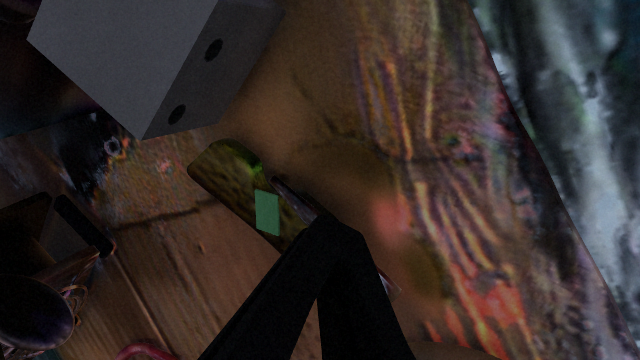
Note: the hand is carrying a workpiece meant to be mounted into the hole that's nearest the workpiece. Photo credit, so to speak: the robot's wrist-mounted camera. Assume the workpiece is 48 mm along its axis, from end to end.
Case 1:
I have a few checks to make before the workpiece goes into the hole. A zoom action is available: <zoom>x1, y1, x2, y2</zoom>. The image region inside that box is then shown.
<zoom>120, 20, 350, 250</zoom>
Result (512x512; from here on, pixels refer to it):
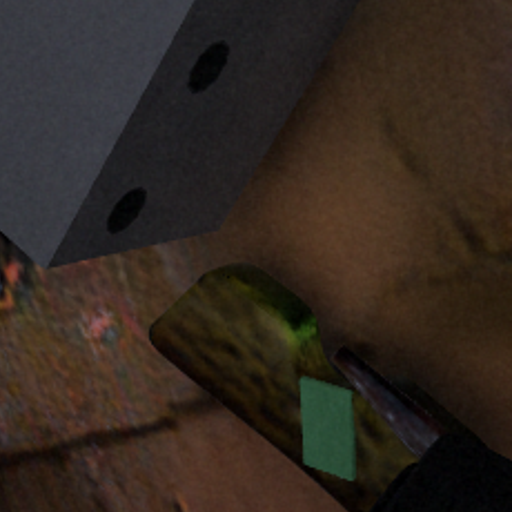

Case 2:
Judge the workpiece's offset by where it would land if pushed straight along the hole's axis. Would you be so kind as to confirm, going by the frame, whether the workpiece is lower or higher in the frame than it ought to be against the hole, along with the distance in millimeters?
Higher, 4.0 mm

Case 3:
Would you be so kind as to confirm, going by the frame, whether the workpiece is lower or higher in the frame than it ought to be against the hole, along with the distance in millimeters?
Higher, 4.0 mm

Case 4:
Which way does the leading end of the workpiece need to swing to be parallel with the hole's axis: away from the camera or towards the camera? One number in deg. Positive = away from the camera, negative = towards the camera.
+11

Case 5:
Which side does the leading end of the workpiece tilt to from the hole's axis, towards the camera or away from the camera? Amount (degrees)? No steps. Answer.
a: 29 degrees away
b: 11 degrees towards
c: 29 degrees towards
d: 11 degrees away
b

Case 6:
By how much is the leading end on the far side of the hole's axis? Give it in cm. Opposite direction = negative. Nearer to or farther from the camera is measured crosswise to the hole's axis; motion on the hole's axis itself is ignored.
-0.28

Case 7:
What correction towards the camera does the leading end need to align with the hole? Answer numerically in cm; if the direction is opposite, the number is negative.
-0.28
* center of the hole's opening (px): (126, 210)
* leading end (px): (336, 351)
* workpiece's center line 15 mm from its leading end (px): (423, 434)
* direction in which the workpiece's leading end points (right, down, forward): [-0.72, -0.69, -0.04]
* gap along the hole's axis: 3.40 cm
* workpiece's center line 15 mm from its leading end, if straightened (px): (427, 429)
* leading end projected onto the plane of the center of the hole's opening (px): (140, 181)
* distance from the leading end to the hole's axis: 0.49 cm
